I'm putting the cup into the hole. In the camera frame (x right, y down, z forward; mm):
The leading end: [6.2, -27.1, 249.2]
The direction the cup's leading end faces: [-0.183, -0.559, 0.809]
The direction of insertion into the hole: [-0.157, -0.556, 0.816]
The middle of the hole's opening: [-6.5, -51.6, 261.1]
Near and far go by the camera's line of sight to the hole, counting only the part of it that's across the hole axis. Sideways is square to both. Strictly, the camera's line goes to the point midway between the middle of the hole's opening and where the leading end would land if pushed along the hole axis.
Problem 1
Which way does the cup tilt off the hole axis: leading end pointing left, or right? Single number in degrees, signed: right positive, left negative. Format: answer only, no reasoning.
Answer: -1
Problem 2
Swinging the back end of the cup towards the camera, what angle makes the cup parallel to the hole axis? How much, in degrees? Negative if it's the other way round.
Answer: 1
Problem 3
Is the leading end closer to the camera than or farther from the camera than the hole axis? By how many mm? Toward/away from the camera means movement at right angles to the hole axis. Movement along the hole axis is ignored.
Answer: farther, 15.7 mm
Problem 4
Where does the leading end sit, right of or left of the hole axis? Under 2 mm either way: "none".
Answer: right
